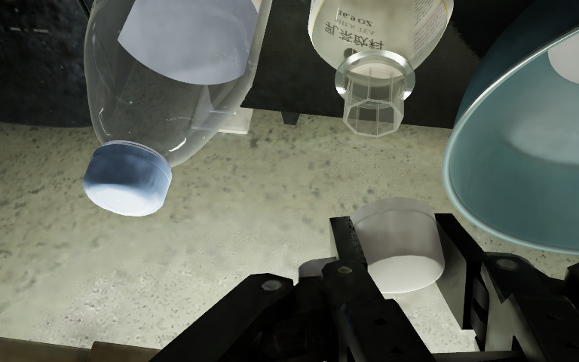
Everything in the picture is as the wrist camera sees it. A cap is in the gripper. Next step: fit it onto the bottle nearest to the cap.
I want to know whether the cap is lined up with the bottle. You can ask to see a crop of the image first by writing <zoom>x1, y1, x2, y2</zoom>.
<zoom>220, 10, 530, 320</zoom>
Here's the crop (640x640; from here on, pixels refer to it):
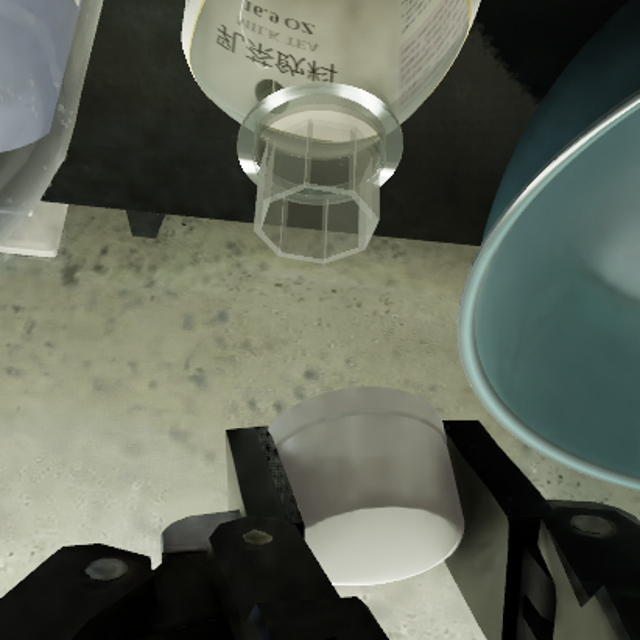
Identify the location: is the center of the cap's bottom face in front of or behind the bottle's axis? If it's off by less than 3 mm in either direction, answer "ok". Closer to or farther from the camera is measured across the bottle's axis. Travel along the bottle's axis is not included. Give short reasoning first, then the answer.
Leading end at (351, 438), bottle at (314, 225)
Gap along the axis ≈ 47.0 mm
Pushed straight on, it lands at (356, 218)
Its miss has a component of 7.6 px toward the viewer
Scale that way ≈ 3.42 px/mm
Offset = 7.6 / 3.42 = 2.2 mm
Final answer: ok
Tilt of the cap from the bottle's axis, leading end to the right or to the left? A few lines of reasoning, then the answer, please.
Leading end at (351, 438)
10 mm back along its center line: (361, 491)
If it were straight, that would be at (350, 494)
The difference has a component of 10.5 px to the right
At about 6.46 px/mm, that's 10.5 / 6.46 = 1.6 mm
Its back end leans asin(1.6 / 10) = 9° that way, so its leading end points to the left
Final answer: Left
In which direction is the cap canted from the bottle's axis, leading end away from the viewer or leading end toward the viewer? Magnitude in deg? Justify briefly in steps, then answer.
If it were straight, the cap would be seen about 62° from end-on
It's seen about 57° from end-on
Its back end leans 62 - 57 = 5° toward the viewer, so its leading end points away from the viewer
Final answer: Away, 5 deg
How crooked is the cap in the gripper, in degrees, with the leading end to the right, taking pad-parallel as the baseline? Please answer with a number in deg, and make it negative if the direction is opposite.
0
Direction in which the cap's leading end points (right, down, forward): [-0.02, -0.78, 0.62]
